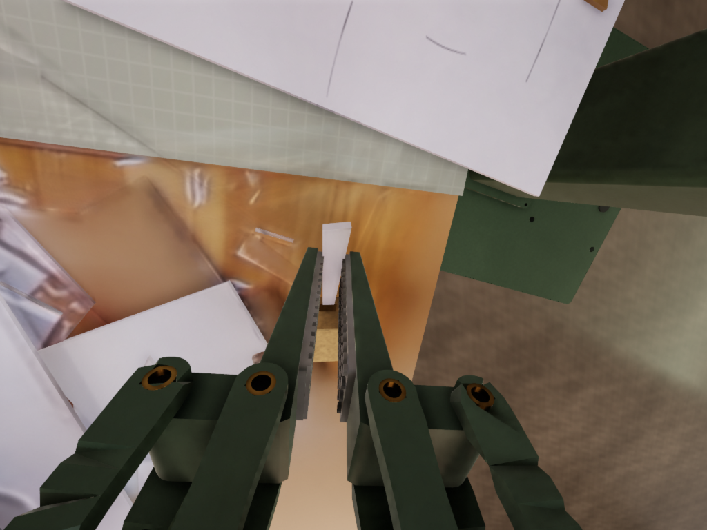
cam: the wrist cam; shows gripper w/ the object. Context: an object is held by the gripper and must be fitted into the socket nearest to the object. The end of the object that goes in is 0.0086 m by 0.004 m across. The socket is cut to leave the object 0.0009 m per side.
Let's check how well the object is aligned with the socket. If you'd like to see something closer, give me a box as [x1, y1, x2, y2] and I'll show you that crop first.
[280, 240, 380, 340]
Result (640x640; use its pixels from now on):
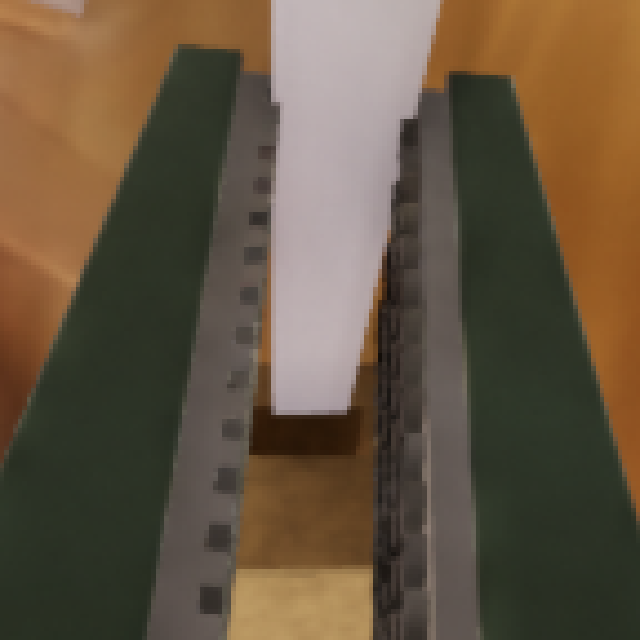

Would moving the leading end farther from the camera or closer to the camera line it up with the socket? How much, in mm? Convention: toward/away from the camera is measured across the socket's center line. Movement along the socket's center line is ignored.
0 mm

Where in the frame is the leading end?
(309,396)

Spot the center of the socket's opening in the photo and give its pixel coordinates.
(306,431)

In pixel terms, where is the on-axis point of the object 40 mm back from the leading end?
(341,75)

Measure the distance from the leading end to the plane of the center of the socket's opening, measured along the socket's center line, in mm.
5 mm

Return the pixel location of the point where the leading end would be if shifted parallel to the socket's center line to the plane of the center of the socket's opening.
(305,433)

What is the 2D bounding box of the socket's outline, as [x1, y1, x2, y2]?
[245, 406, 369, 456]

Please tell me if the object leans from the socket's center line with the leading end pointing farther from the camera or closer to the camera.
Farther

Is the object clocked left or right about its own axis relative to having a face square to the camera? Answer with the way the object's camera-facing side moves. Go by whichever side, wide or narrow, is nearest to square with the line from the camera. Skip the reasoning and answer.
Right

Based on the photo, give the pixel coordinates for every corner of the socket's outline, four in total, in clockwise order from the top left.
(245,406), (363,406), (369,455), (247,456)

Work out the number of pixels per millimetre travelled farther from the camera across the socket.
8.3

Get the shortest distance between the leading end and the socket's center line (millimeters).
0 mm
